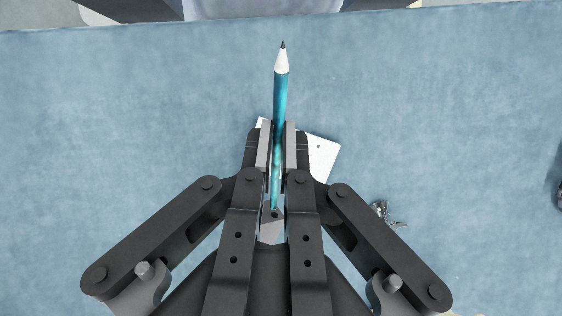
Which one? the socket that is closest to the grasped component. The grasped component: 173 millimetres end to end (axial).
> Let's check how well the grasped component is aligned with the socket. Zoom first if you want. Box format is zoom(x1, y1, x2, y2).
zoom(230, 160, 330, 260)
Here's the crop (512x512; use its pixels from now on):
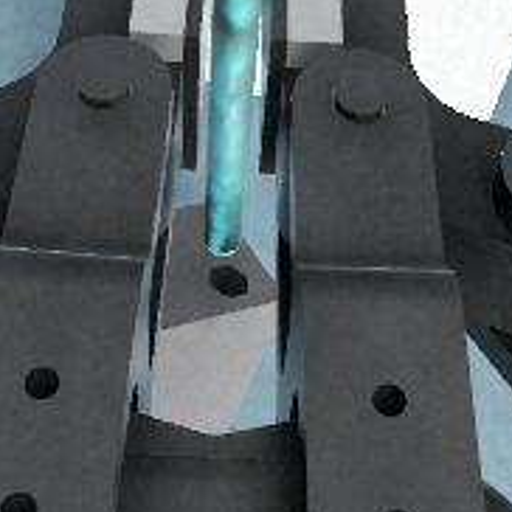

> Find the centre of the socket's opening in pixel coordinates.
x=228, y=281

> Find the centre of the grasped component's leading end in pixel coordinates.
x=222, y=241

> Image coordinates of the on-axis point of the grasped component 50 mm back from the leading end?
x=229, y=115

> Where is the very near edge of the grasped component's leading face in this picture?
x=217, y=257

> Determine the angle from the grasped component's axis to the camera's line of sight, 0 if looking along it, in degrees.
22.6°

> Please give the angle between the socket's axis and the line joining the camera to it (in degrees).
47.7°

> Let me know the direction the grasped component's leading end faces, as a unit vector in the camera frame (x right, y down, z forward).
[-0.05, 0.54, 0.84]

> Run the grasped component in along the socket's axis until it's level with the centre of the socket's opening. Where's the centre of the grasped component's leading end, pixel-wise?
x=211, y=268

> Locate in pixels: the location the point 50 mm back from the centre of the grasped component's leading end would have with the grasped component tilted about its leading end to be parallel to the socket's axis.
x=308, y=27

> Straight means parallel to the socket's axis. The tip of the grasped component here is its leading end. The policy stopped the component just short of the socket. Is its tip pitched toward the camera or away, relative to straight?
Its tip is pitched away from the camera.

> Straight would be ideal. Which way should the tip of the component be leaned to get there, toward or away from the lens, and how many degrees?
Toward the lens, 27.6°

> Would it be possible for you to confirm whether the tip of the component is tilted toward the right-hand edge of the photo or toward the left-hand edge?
It is tilted toward the right-hand edge.

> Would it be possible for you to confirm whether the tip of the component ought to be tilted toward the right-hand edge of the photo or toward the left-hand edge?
It ought to be tilted toward the left-hand edge.

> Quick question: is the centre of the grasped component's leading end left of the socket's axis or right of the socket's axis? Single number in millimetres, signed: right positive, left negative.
-4

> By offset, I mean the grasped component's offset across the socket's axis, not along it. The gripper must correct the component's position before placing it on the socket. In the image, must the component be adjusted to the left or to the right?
To the right

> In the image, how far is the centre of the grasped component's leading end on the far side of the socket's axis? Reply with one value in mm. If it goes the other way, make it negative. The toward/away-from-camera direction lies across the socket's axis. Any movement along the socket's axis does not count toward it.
1

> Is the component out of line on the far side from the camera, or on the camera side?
On the far side from the camera, 1 mm.
